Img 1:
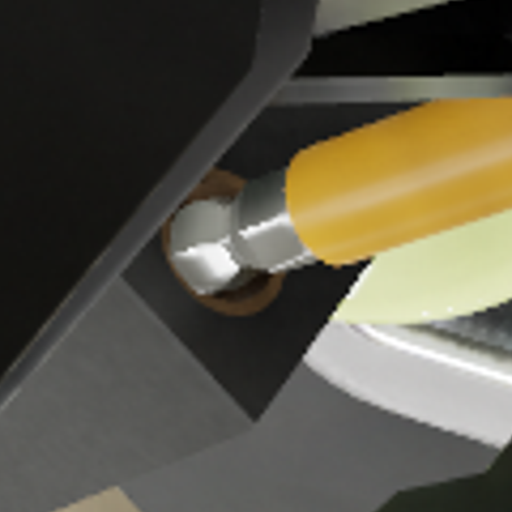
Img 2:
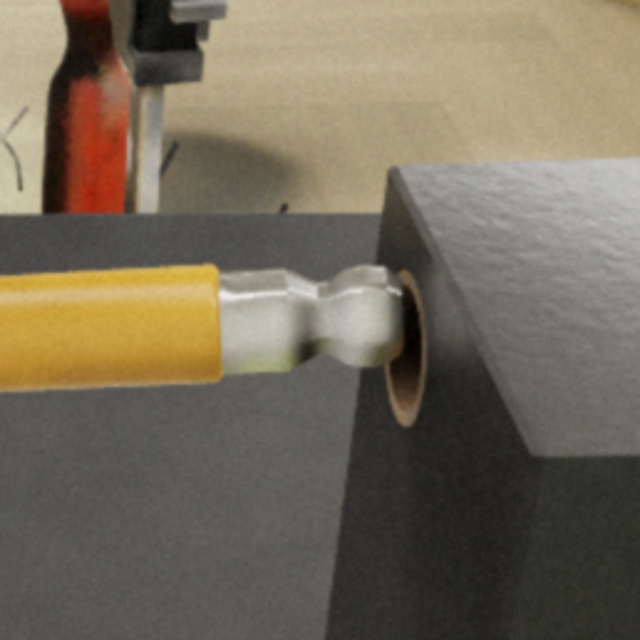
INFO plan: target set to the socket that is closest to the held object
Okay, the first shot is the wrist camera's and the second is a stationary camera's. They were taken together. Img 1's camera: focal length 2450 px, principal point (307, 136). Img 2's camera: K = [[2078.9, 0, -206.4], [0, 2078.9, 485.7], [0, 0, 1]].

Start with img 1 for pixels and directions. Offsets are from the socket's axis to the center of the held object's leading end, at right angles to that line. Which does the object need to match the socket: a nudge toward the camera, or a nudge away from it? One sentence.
It needs a nudge away from the camera.
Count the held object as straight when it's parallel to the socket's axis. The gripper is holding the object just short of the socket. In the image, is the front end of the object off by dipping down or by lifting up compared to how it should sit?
up
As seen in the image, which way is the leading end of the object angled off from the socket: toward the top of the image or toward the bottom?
top
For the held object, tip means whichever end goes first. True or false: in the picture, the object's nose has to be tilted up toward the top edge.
False
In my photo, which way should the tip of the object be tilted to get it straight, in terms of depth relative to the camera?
Away from the camera
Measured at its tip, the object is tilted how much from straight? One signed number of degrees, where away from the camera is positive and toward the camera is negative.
-9°
